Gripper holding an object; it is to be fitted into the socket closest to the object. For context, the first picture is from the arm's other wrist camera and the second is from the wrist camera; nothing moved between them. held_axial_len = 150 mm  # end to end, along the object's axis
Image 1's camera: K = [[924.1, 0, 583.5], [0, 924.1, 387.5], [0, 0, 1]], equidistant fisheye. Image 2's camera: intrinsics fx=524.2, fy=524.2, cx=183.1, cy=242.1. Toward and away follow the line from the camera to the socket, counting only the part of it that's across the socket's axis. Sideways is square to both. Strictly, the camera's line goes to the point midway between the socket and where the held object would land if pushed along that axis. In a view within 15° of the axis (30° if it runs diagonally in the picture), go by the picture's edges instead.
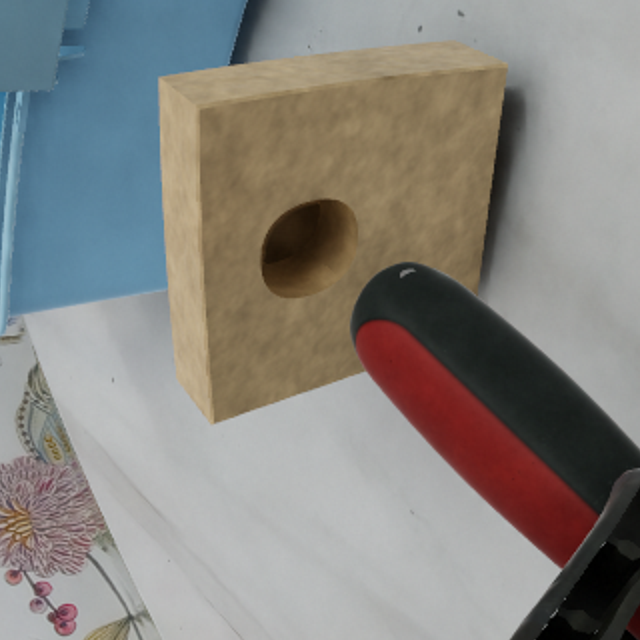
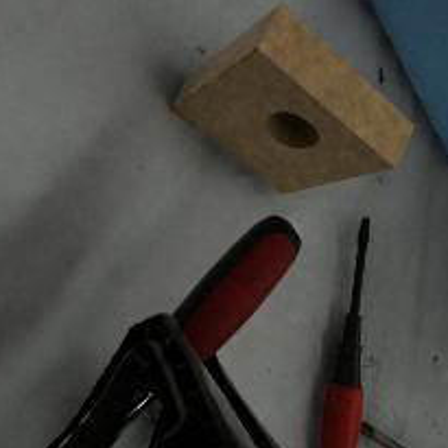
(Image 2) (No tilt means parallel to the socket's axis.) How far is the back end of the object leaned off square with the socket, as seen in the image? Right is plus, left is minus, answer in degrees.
-17°
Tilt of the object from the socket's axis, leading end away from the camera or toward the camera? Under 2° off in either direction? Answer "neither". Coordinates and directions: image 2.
neither
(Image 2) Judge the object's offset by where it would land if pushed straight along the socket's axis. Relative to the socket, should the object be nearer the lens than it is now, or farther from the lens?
Farther
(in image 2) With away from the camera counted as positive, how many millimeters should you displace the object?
1.6 mm
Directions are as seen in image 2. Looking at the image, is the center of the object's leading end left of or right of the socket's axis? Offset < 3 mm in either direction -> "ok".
Right
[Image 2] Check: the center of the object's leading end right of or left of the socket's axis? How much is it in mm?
Right, 12.7 mm
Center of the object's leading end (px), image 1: x=377, y=291
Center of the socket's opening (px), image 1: x=310, y=249
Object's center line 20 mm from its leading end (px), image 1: x=465, y=381
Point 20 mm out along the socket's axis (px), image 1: x=368, y=298
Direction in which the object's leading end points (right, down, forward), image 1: [-0.69, -0.66, 0.29]
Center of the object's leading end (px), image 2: x=288, y=226
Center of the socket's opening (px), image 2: x=291, y=131
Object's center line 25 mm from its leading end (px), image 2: x=238, y=281
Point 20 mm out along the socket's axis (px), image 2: x=268, y=178
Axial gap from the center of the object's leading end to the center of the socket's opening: 33.6 mm
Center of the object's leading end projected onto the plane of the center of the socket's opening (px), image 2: x=326, y=143
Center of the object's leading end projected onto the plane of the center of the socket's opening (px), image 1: x=274, y=205
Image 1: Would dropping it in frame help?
Yes
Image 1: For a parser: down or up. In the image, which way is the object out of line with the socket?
up
